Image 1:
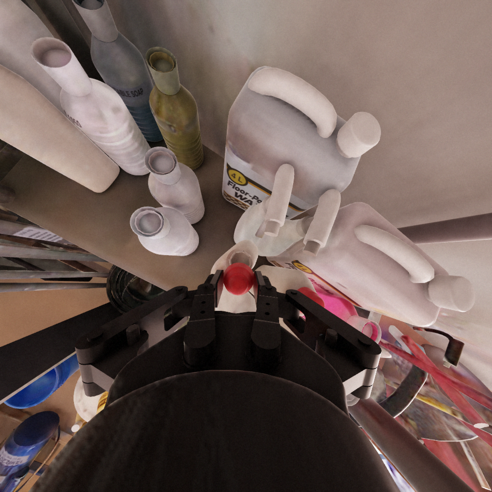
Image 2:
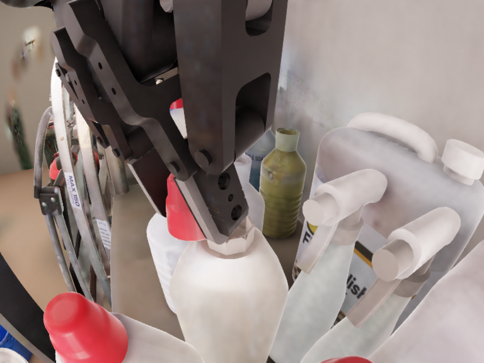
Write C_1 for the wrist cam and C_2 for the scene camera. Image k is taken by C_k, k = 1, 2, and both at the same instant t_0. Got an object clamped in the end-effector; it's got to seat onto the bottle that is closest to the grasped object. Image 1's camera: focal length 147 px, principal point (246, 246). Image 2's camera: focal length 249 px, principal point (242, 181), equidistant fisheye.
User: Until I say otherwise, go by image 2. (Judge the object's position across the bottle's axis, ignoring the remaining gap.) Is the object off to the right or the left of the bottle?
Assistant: It's off to the left.
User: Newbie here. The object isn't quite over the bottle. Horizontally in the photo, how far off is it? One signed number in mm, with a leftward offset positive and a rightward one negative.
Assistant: +16 mm
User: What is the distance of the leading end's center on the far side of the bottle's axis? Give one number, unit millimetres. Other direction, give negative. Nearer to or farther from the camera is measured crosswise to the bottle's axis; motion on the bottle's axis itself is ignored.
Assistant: -10
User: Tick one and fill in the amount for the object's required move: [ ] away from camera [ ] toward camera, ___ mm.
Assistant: Away from camera, 10 mm
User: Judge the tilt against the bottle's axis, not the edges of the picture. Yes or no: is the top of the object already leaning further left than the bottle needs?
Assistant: yes
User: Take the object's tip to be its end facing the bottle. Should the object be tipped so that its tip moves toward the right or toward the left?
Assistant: Its tip should move toward the left.
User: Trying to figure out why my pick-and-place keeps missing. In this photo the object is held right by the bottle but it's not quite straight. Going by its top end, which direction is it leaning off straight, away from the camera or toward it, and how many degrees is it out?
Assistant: Away from the camera, 4.6°
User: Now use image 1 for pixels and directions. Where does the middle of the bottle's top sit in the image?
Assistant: (241, 262)
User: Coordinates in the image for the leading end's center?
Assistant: (238, 278)
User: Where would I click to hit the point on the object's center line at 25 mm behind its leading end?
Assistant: (237, 283)
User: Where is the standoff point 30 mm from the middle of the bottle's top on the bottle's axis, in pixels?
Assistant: (246, 262)
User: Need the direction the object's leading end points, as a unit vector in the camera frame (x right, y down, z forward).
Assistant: [-0.02, 0.02, 1.00]
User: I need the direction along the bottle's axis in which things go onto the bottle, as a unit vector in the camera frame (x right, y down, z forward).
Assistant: [-0.20, 0.08, 0.98]
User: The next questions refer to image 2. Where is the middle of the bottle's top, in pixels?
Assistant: (229, 223)
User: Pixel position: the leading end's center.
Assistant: (200, 220)
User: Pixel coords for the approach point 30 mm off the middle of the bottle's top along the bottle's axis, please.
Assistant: (229, 176)
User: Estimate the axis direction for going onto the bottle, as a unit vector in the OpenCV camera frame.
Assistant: [-0.03, 0.87, 0.49]
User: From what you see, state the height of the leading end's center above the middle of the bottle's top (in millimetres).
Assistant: 10 mm
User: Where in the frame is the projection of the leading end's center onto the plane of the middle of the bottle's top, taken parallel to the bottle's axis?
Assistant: (202, 235)
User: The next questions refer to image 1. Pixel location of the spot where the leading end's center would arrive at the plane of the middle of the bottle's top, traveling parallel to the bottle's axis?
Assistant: (237, 277)
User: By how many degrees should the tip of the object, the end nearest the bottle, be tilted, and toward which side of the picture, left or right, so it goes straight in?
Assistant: 10.1° to the left
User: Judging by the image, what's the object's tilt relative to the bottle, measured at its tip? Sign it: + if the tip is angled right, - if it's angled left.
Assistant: 10.1°
